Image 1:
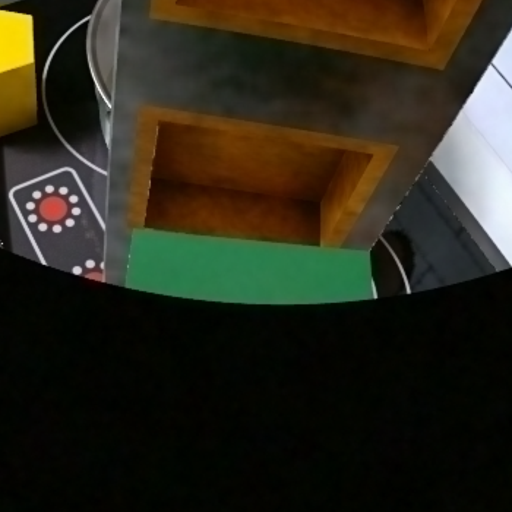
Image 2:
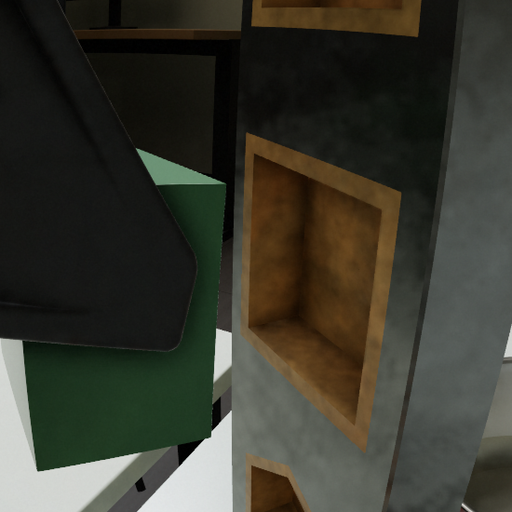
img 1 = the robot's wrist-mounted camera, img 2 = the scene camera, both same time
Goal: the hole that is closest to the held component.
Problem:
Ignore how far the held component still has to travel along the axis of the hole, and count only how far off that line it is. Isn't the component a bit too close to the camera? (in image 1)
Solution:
Yes
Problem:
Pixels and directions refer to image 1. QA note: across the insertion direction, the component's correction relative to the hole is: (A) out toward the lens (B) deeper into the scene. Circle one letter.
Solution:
B
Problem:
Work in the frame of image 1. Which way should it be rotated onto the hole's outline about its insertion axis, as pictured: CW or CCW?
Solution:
CW
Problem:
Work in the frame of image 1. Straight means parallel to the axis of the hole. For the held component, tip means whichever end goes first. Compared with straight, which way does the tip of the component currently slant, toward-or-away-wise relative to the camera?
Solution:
Away from the camera
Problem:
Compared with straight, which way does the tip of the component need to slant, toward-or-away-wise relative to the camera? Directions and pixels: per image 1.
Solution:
Toward the camera
